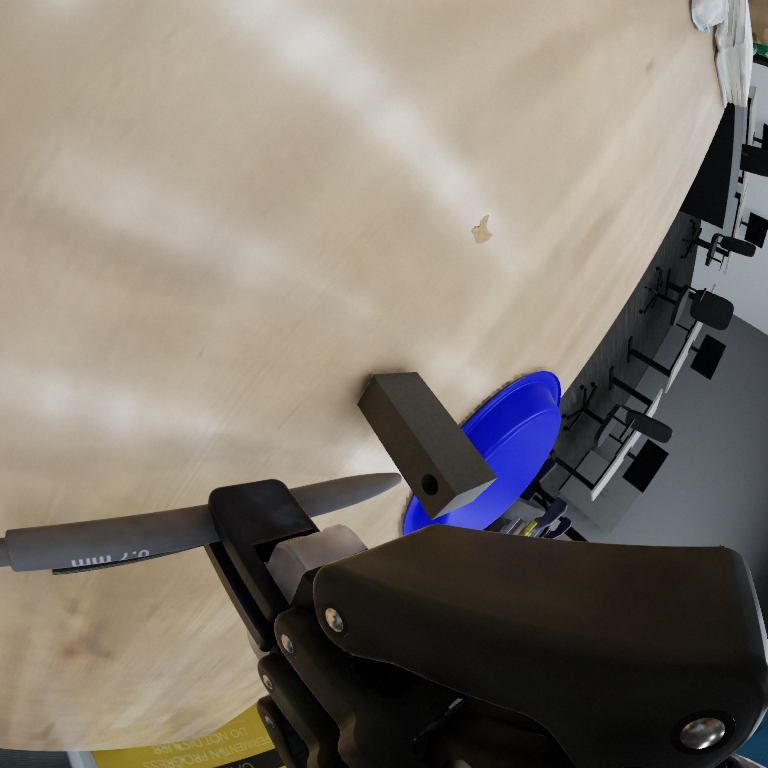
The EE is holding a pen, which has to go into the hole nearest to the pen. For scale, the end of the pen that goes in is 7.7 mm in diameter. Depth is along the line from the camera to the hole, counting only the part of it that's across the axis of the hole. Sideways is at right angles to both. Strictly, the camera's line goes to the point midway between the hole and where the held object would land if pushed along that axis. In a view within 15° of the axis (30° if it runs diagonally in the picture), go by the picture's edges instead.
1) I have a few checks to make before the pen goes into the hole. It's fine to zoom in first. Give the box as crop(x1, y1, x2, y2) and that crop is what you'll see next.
crop(320, 390, 470, 540)
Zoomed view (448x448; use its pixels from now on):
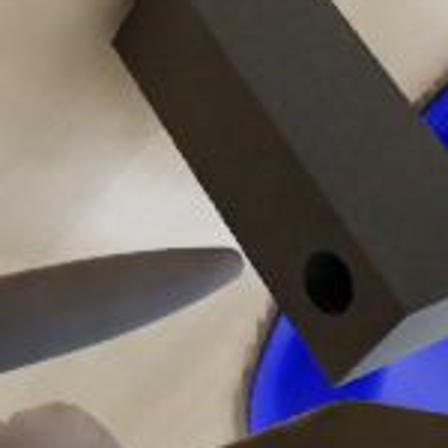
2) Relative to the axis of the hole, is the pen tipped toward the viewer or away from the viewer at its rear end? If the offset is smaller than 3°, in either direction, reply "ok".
Toward
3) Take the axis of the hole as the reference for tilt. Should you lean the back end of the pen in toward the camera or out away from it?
away
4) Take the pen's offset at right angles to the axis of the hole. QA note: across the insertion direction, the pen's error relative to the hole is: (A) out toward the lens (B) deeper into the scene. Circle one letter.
A
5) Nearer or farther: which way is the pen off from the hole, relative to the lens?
Nearer
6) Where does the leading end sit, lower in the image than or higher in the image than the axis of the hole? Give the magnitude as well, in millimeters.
6.7 mm higher
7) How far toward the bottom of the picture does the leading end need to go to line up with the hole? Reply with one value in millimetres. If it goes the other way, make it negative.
+6.7
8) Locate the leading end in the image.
[234, 262]
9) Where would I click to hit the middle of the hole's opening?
[328, 282]
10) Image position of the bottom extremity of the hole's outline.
[338, 314]
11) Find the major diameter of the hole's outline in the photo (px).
67
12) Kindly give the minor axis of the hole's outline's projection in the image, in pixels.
47
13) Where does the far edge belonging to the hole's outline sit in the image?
[305, 289]
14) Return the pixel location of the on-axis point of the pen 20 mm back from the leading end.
[126, 293]
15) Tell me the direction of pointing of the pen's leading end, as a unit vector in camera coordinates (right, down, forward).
[0.66, 0.00, 0.76]
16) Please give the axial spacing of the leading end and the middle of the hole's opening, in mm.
22.3
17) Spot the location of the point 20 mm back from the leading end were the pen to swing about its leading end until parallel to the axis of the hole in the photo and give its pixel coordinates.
[109, 297]
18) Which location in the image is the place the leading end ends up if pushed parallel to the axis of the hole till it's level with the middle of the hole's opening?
[350, 227]
